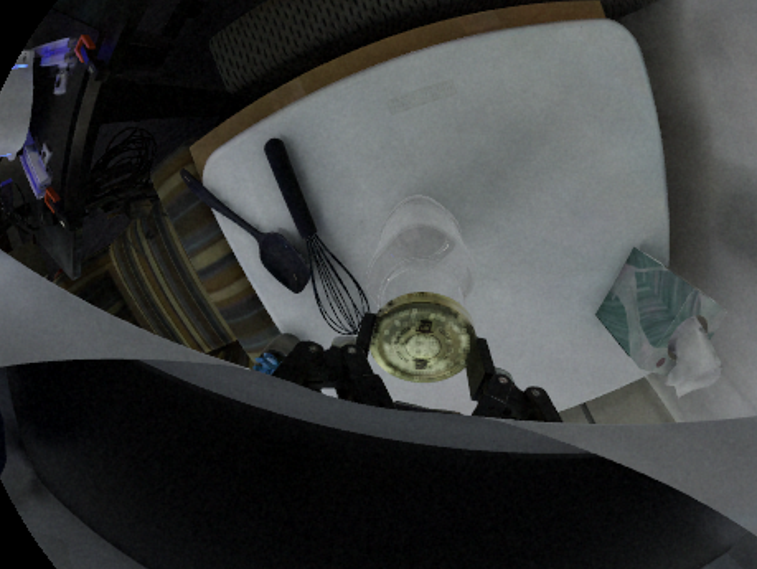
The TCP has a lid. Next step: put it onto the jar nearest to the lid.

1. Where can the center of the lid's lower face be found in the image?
[423, 336]
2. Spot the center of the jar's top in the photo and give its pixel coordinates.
[422, 306]
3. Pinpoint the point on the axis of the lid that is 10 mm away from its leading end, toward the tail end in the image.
[422, 346]
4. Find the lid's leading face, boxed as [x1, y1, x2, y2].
[371, 291, 475, 372]
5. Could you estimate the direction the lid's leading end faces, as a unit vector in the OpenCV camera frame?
[0.04, -0.51, 0.86]
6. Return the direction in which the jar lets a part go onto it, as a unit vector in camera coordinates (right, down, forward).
[0.01, -0.45, 0.89]
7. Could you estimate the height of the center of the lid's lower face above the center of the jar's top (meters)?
0.0216
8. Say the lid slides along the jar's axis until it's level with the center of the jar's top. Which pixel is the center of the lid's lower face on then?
[422, 317]
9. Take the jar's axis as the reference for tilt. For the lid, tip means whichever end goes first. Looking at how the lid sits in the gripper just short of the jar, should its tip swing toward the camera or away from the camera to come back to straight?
Its tip should swing 4° away from the camera.
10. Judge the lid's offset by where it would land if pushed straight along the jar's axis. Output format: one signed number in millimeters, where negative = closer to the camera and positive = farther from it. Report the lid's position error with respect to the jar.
8.5
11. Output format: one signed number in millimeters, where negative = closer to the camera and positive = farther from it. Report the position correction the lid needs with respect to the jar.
-8.5
